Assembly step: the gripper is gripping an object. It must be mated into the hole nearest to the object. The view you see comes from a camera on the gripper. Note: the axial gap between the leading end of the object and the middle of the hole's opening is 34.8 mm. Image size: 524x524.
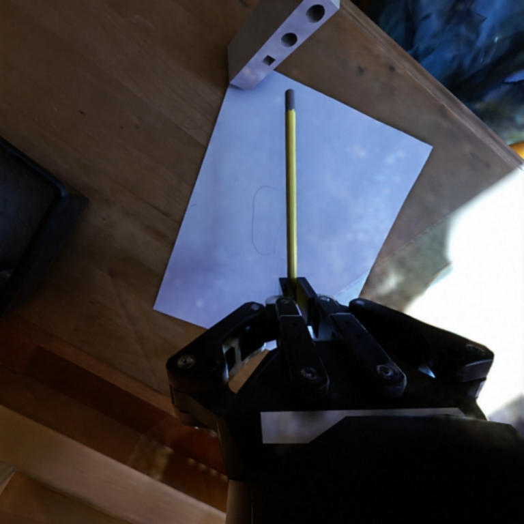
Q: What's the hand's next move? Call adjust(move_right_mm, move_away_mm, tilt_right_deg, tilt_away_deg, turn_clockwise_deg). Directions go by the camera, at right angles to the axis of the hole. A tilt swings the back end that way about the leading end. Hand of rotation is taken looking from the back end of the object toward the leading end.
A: adjust(-0.3, 2.7, 0, 5, 0)
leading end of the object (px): (289, 91)
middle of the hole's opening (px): (288, 40)
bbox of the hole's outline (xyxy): [280, 32, 297, 46]
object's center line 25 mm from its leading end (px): (290, 127)
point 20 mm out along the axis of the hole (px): (289, 71)
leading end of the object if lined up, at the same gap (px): (289, 94)
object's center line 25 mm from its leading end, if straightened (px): (290, 128)
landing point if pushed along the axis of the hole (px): (289, 36)
